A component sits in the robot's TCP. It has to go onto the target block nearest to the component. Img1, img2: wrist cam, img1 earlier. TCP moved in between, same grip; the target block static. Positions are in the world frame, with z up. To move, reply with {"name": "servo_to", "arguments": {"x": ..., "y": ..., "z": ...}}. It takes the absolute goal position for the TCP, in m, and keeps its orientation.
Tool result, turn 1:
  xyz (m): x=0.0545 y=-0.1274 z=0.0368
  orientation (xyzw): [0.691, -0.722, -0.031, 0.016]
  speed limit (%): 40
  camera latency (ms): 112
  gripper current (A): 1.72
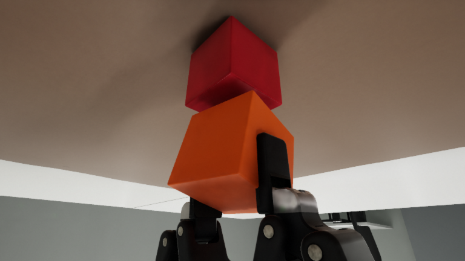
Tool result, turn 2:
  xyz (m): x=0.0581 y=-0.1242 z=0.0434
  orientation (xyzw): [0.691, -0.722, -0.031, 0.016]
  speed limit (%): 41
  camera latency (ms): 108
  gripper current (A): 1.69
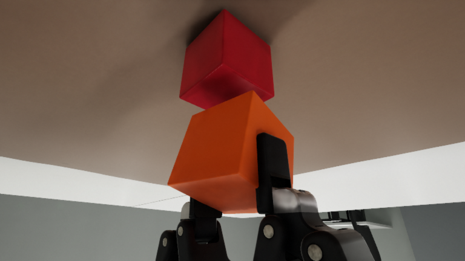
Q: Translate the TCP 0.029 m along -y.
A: {"name": "servo_to", "arguments": {"x": 0.0581, "y": -0.1532, "z": 0.0434}}
